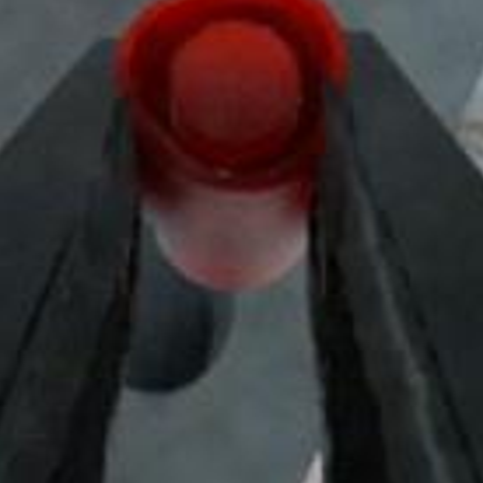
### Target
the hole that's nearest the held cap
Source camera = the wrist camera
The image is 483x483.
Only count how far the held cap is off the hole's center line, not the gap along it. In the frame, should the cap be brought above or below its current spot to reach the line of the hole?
Below
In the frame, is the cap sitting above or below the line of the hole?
Above
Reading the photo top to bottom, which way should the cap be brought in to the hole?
Toward the bottom
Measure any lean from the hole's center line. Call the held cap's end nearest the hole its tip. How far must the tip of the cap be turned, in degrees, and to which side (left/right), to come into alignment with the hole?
10 degrees, left
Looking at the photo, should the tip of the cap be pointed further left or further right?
It should be pointed further left.
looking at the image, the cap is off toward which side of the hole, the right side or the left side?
the right side
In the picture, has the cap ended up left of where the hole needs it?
No
